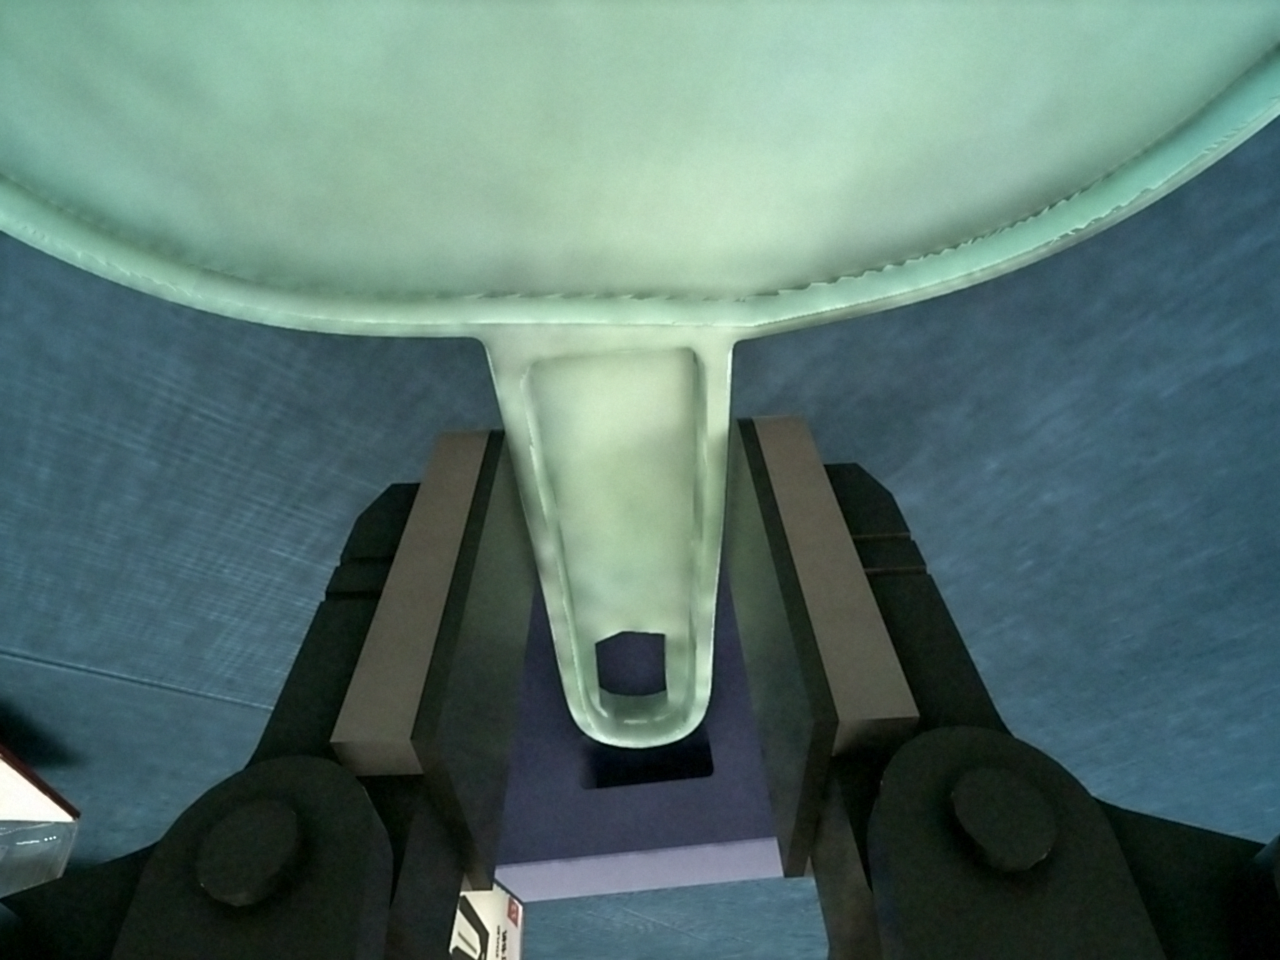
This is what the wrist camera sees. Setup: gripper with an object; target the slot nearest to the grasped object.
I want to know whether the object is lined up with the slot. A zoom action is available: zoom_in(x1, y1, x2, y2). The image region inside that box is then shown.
zoom_in(300, 390, 840, 930)
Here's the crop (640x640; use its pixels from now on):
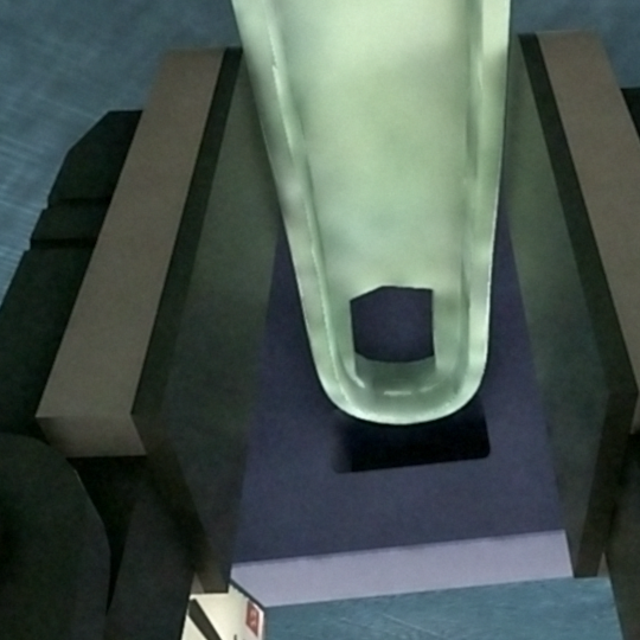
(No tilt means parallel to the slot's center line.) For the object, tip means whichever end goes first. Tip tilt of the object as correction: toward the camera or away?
As correction, the tip should be tilted 3° away from the camera.
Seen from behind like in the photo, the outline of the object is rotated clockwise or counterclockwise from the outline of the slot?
clockwise
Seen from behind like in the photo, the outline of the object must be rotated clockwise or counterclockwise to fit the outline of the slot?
counterclockwise
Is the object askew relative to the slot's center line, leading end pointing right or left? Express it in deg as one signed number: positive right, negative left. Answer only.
-6
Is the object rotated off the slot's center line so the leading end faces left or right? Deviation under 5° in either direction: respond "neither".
Left
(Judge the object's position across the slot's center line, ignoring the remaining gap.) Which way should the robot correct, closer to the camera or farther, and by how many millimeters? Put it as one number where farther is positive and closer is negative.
-3.9 mm
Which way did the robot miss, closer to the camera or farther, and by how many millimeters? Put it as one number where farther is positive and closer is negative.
+3.9 mm
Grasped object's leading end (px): (404, 398)
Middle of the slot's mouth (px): (407, 432)
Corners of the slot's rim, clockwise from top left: (329, 409), (483, 392), (491, 457), (329, 475)
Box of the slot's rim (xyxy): [329, 392, 491, 475]
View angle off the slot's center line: 22°
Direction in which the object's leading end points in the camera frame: [0.05, 0.72, 0.70]
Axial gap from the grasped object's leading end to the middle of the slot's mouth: 0.0021 m
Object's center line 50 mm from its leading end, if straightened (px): (334, 193)
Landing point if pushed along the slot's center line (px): (406, 404)
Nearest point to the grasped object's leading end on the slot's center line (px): (405, 427)
